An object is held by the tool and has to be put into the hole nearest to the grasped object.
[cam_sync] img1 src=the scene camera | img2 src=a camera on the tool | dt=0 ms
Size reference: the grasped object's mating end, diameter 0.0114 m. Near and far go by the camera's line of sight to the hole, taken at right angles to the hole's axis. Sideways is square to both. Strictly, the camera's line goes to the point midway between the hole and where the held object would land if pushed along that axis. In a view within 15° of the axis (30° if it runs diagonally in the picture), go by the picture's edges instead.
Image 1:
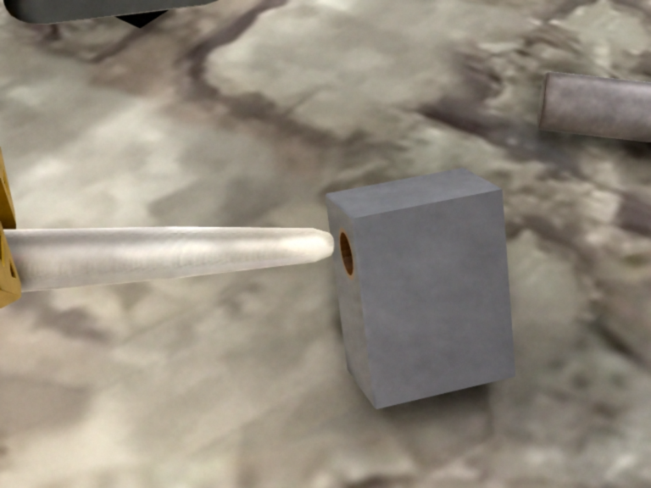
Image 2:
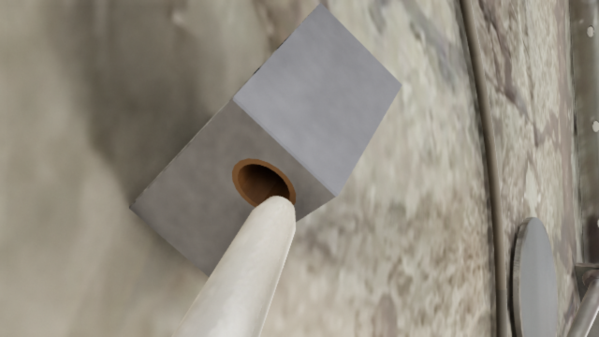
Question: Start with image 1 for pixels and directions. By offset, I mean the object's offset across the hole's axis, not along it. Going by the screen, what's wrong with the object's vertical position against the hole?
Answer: It's high

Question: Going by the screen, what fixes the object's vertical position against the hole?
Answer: Bring it lower

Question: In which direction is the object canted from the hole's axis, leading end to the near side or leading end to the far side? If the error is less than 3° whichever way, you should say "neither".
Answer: Far side

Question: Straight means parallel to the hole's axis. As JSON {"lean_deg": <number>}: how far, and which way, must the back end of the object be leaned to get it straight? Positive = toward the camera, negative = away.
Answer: {"lean_deg": -6.3}

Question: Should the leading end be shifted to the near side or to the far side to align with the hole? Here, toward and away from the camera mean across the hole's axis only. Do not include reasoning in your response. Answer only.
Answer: Far side

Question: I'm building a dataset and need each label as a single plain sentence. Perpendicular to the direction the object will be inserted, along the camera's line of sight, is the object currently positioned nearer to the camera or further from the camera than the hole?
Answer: It is positioned nearer to the camera.

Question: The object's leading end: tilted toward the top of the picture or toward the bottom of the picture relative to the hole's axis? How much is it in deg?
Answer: 8.3° down

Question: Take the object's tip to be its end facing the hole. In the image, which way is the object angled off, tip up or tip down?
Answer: Tip down
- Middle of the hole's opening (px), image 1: [346, 253]
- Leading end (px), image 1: [331, 244]
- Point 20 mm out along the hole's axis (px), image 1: [276, 267]
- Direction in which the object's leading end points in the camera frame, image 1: [0.95, -0.04, 0.31]
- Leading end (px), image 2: [280, 206]
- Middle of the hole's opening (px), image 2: [263, 187]
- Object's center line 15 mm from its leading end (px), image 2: [256, 257]
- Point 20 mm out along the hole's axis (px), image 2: [214, 254]
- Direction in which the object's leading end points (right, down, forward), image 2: [0.27, -0.56, 0.78]
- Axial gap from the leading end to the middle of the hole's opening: 4.8 mm
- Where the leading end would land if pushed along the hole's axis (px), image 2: [291, 191]
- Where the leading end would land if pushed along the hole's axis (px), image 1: [348, 240]
